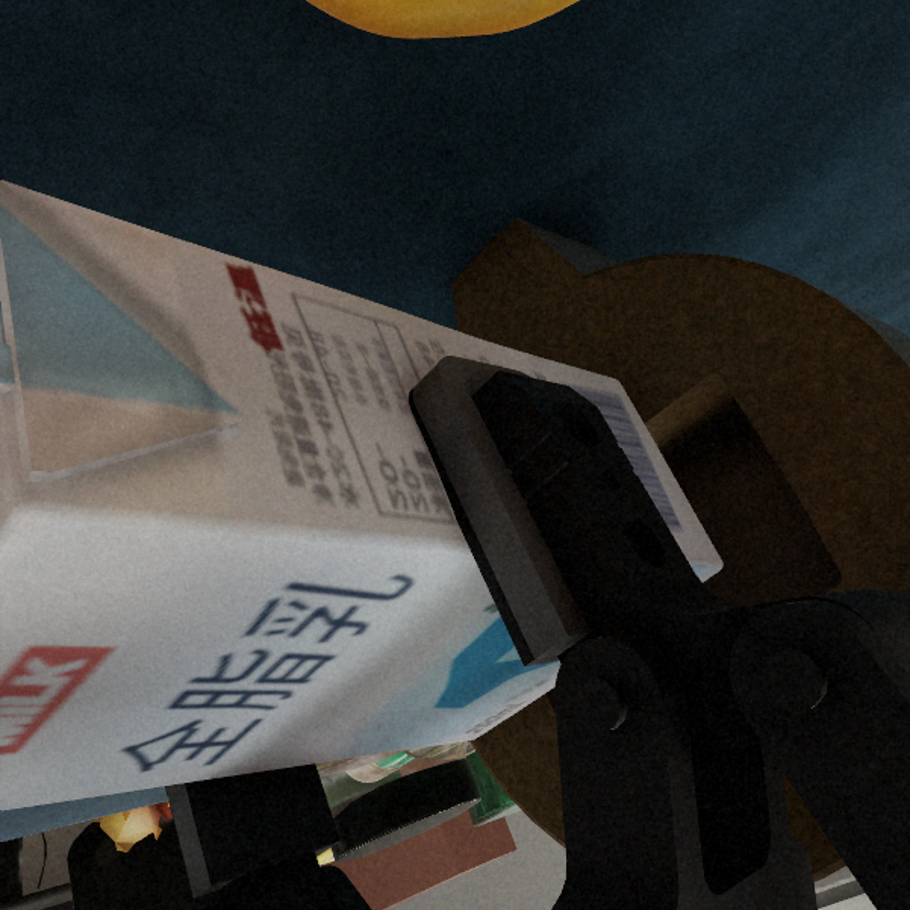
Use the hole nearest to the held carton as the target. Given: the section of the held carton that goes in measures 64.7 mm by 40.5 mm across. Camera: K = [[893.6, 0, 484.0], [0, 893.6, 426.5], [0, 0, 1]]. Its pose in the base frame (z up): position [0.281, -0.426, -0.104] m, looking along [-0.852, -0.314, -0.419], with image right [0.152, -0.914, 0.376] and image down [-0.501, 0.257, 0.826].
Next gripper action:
Tilt the held carton's back end 4° toward the bottom of the picture, pivoting on its leading end. Roll it 3° clockwise, as seen from its back end. Shift the held carton 6.2 mm nearer to the camera. Then slide it straight in.
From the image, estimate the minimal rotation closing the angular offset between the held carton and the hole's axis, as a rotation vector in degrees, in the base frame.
[4, -2, 1]
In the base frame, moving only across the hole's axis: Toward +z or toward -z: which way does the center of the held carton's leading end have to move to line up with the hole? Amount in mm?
3.2 mm +z
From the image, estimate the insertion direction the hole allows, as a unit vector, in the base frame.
[-0.57, -0.82, 0.00]
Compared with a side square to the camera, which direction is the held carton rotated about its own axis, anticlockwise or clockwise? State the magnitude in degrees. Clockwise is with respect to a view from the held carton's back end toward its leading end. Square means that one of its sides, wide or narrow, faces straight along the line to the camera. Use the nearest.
34° anticlockwise
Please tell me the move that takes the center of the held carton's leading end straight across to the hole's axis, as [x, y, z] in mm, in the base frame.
[4.4, -3.1, 3.2]
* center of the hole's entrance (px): [637, 562]
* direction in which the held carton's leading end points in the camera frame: [0.68, 0.15, 0.72]
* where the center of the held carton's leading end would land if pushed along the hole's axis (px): [611, 561]
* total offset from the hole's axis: 6.3 mm
